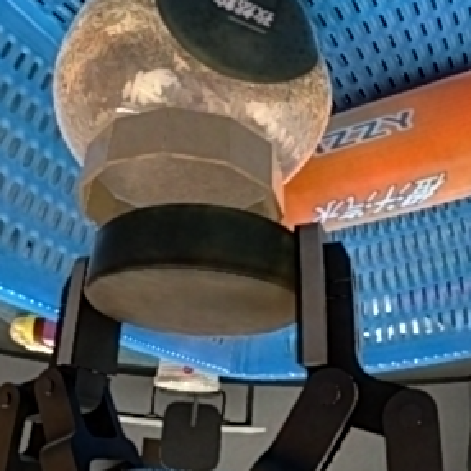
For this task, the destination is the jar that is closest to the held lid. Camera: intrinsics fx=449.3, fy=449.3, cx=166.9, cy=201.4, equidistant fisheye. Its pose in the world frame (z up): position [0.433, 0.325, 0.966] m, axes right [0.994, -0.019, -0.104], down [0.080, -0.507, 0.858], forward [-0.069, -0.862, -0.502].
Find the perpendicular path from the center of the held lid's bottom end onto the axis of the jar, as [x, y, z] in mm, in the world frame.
[-7.3, 14.8, 0.0]
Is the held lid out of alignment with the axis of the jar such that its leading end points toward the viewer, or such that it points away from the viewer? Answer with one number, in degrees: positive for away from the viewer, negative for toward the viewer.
1
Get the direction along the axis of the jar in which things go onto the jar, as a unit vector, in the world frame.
[0.00, 0.00, -1.00]
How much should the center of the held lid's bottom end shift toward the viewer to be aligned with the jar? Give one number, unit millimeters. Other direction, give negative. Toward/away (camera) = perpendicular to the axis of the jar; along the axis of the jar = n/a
14.7
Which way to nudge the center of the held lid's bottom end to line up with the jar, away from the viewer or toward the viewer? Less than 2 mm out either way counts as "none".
toward
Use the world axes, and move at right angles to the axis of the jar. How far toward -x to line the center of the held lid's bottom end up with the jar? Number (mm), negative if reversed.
7.3
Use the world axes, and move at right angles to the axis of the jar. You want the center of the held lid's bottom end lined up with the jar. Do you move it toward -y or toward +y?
+y
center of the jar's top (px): (178, 214)
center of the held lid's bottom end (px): (200, 256)
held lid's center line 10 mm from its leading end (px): (197, 287)
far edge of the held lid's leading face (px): (194, 292)
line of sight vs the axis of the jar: 61°
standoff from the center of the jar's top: 5.9 mm
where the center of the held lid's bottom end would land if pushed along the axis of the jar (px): (201, 239)
